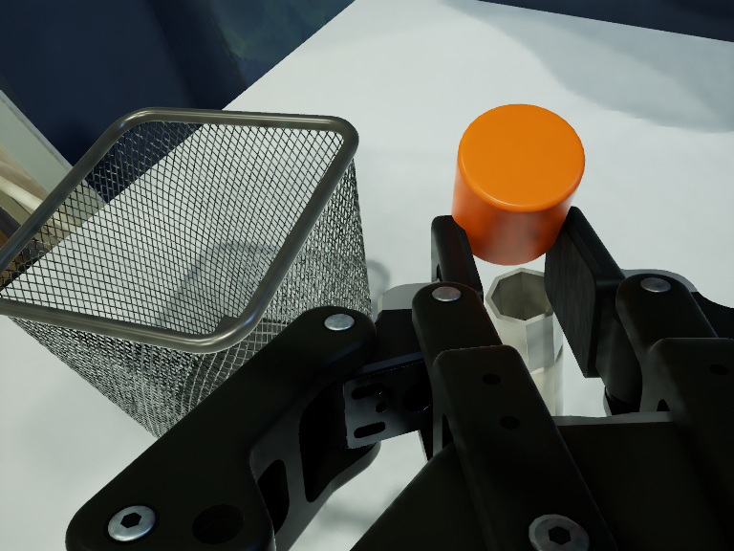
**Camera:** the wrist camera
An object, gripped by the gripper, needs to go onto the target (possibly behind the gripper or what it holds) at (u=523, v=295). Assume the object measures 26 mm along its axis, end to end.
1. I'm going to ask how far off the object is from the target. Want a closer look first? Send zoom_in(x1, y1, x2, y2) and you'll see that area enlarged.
zoom_in(310, 30, 700, 420)
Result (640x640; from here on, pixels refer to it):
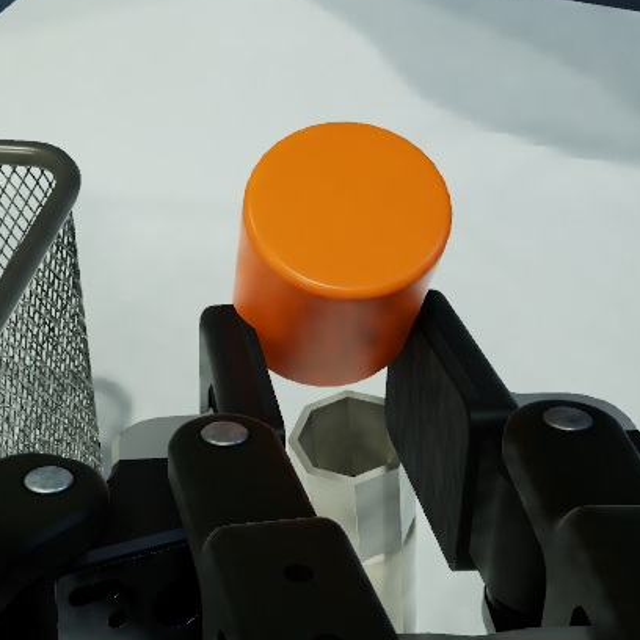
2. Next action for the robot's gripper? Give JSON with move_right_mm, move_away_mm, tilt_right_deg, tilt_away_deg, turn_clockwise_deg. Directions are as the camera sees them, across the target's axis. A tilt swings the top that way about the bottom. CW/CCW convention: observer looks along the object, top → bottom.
{"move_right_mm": 2.4, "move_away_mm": 2.8, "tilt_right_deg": -10, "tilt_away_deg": 19, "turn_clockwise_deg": 0}
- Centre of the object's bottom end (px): (321, 308)
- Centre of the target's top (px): (350, 435)
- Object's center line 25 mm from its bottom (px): (346, 210)
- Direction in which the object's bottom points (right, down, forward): [0.05, 0.39, 0.92]
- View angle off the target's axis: 40°
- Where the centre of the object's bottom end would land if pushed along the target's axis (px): (336, 450)
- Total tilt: 21°
